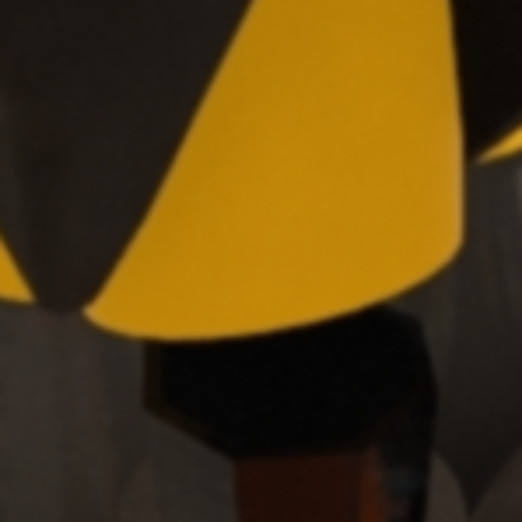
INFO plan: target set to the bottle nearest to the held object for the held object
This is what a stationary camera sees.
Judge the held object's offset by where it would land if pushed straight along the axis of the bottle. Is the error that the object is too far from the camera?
Yes

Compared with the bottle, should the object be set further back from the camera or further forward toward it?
Further forward

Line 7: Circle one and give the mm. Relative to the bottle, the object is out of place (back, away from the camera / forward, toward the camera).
Back, away from the camera, 3.2 mm

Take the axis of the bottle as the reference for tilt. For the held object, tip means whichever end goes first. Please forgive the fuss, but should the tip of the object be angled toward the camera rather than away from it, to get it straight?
No

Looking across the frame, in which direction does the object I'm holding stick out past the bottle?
To the left.

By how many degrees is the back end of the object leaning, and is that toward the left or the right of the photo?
8°, toward the left.
